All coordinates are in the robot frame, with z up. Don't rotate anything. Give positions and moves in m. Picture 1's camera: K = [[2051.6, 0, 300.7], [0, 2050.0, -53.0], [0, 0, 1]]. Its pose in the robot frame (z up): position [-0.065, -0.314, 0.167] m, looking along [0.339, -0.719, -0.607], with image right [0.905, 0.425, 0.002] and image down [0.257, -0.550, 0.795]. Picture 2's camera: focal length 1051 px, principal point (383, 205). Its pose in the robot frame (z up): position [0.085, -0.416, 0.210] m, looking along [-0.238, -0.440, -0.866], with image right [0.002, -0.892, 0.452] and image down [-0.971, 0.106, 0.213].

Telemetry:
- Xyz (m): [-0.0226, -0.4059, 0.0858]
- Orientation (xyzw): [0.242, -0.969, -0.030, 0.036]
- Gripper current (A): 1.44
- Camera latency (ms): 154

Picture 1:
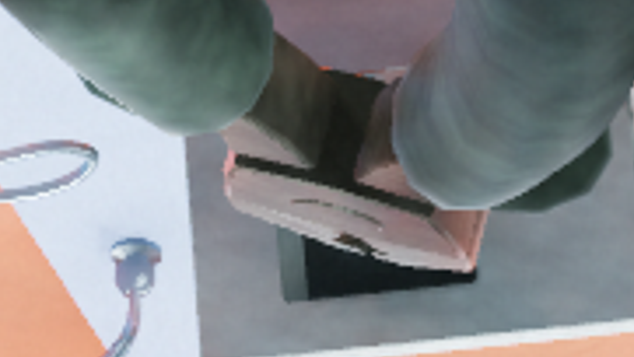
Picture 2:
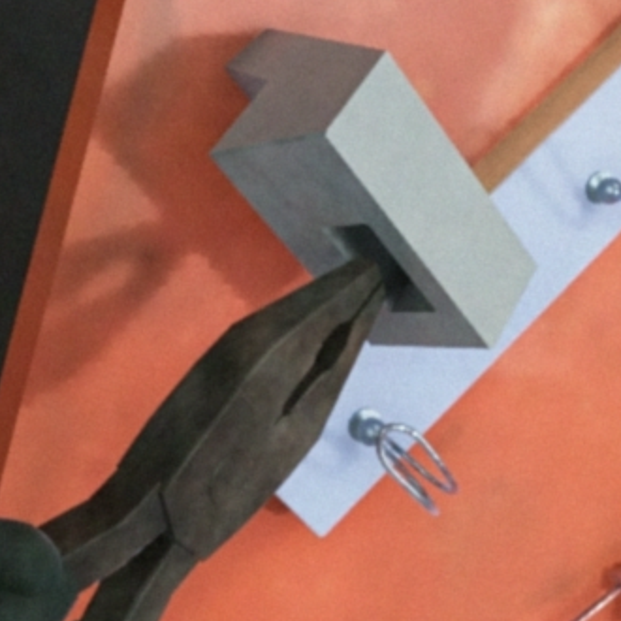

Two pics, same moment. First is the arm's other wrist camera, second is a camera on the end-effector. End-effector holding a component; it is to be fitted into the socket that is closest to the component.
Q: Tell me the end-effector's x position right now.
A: -0.0226
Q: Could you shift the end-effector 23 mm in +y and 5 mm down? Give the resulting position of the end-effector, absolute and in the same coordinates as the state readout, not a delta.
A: [-0.0226, -0.3829, 0.0808]
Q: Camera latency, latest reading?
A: 154 ms
